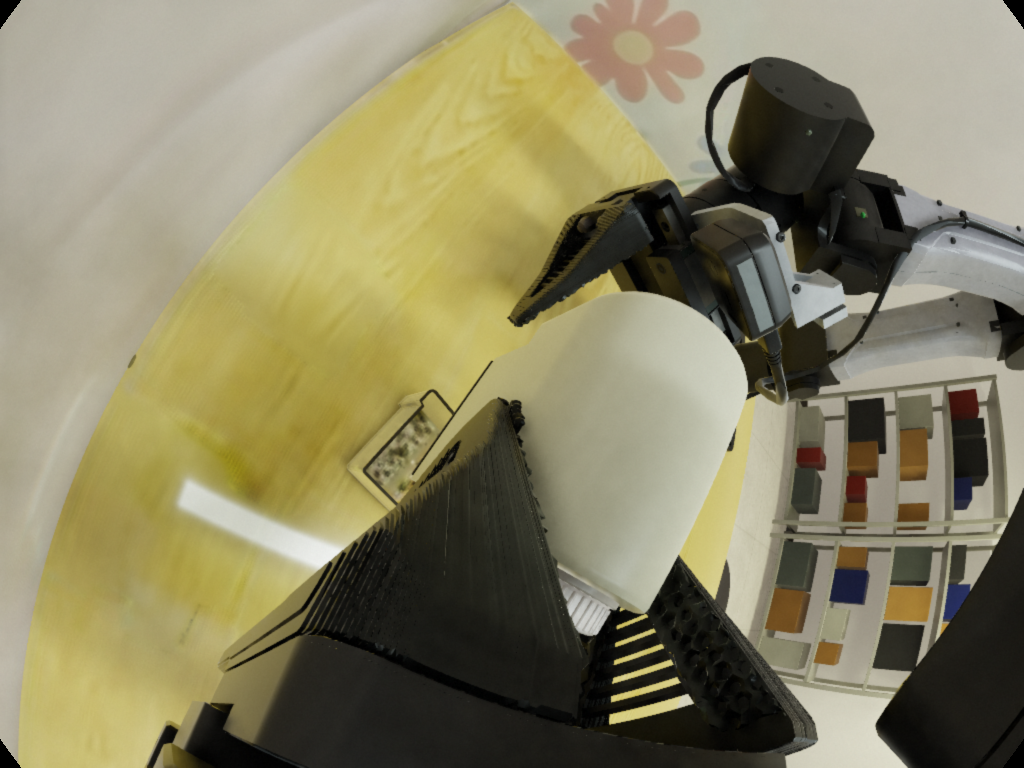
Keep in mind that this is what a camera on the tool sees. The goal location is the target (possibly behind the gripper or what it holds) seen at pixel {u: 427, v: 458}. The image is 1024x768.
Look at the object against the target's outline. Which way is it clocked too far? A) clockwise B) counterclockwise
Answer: B

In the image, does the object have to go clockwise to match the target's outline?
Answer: Yes.

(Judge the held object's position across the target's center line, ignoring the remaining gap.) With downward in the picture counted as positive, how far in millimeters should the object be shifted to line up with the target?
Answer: +3 mm

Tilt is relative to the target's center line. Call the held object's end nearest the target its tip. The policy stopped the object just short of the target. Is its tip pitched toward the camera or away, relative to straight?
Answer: Its tip is pitched away from the camera.

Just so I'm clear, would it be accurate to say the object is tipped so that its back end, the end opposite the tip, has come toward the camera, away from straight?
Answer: Yes

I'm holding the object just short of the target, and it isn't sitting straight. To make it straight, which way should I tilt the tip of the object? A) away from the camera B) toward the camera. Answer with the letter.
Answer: B

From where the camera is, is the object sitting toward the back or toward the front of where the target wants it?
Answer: front
